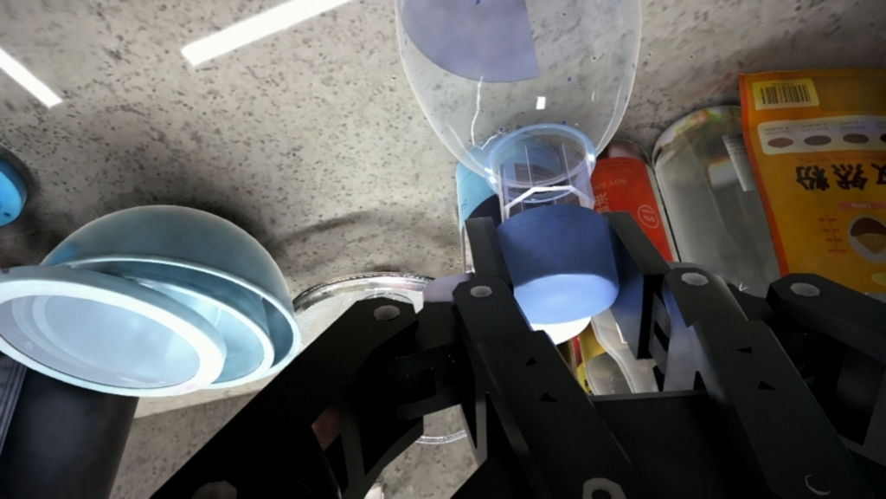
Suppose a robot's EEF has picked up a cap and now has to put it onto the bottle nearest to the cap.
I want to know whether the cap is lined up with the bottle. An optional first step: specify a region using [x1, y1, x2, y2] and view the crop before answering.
[480, 80, 700, 300]
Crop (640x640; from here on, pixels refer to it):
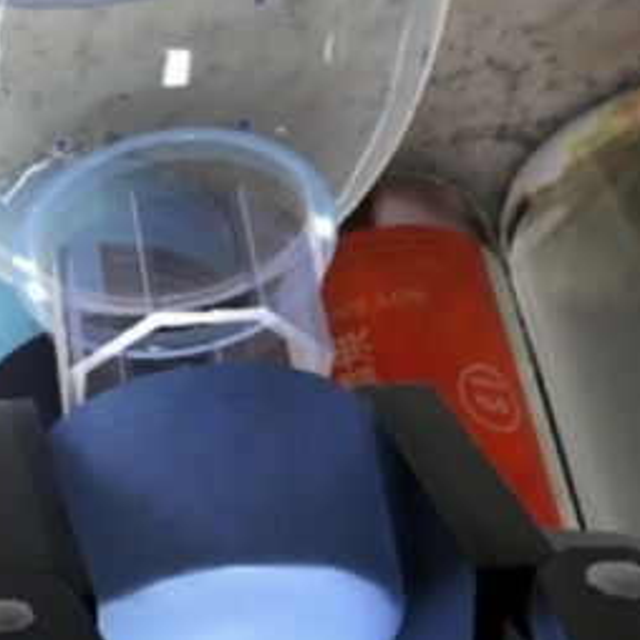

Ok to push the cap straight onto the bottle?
Not yet. Tilt the cap's rear end 5 degrees to the near side, pivoting on its leading end. Move the cap 0.0021 m to the near side. Then guide it straight on.
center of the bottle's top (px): (197, 395)
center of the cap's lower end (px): (200, 456)
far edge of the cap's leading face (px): (213, 536)
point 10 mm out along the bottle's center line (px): (212, 487)
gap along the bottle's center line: 0.0052 m
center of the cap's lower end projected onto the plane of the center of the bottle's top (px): (192, 410)
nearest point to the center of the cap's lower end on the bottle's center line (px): (204, 442)
